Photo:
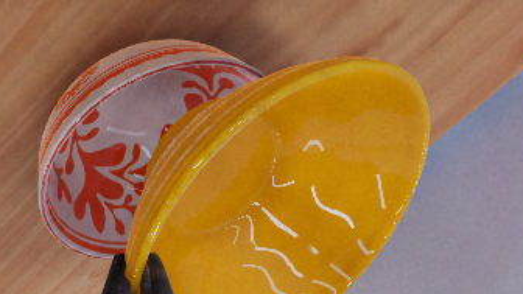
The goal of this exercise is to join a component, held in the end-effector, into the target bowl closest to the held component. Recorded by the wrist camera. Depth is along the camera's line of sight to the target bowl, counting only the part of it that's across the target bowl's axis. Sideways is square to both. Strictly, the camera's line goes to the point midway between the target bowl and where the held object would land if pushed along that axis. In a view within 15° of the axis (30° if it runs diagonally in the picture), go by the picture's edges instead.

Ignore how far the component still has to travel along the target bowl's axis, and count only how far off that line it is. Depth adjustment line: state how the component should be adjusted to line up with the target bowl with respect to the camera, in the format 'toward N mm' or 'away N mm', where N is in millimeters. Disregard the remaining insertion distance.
away 22.7 mm

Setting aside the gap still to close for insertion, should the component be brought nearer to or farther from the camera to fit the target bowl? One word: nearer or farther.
farther

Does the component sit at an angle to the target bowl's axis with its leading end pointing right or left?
left

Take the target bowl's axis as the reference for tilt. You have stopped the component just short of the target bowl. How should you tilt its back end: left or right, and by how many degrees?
Left, 12°

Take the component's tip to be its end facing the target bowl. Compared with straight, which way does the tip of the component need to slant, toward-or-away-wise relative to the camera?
Toward the camera

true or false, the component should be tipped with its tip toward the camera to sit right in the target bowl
true

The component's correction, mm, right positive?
-15.2 mm

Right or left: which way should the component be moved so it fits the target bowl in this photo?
left

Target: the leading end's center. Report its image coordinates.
[205, 162]

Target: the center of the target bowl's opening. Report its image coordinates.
[168, 172]

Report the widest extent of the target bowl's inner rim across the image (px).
256 px

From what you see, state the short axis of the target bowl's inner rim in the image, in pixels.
163 px

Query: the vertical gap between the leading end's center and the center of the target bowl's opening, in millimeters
23.6 mm

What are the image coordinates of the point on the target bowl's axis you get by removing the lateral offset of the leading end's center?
[190, 211]

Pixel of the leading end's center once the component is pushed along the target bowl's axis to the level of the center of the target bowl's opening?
[180, 123]
